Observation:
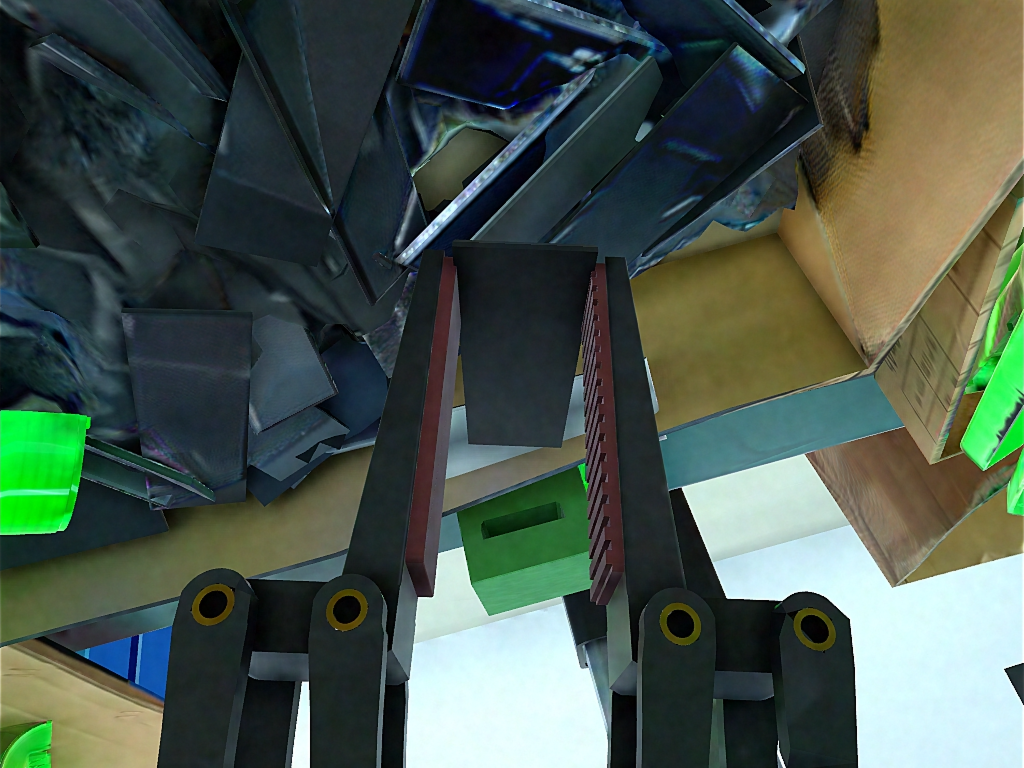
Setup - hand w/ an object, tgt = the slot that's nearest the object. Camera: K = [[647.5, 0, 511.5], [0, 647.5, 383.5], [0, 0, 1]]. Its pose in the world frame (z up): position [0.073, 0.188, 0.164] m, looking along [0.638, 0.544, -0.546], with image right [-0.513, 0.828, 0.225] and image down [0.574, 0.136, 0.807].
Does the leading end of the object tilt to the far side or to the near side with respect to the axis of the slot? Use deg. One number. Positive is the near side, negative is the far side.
-2.2
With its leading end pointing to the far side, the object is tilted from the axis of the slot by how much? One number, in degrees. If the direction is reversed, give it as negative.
2.2
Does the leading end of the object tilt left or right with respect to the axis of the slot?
Left
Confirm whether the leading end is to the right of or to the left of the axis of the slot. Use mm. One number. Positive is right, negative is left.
4
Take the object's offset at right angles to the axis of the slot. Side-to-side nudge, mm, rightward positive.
-4 mm
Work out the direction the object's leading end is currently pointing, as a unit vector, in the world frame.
[0.86, 0.52, -0.04]
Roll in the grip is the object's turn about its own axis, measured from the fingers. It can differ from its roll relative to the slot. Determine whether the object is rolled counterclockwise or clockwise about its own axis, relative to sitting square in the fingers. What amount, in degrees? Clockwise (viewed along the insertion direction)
0.0°
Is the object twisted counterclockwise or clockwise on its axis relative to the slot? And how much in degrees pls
15.4° clockwise
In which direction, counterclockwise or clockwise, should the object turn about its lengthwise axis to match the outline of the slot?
Counterclockwise
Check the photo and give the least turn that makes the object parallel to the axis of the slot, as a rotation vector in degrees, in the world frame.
[1, -2, 7]
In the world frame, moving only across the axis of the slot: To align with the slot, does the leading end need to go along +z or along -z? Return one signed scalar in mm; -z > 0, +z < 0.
1
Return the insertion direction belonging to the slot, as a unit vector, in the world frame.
[0.79, 0.62, 0.00]
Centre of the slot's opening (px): (522, 519)
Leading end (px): (514, 442)
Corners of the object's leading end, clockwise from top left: (469, 436), (561, 440), (561, 447), (468, 444)
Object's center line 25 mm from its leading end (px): (516, 404)
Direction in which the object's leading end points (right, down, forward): [-0.02, 0.53, 0.85]
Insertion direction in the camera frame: [0.11, 0.54, 0.84]
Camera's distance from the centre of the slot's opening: 28.2 cm
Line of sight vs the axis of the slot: 21.4°
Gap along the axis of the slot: 70 mm
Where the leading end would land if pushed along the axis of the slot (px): (531, 518)
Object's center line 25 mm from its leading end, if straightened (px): (506, 404)
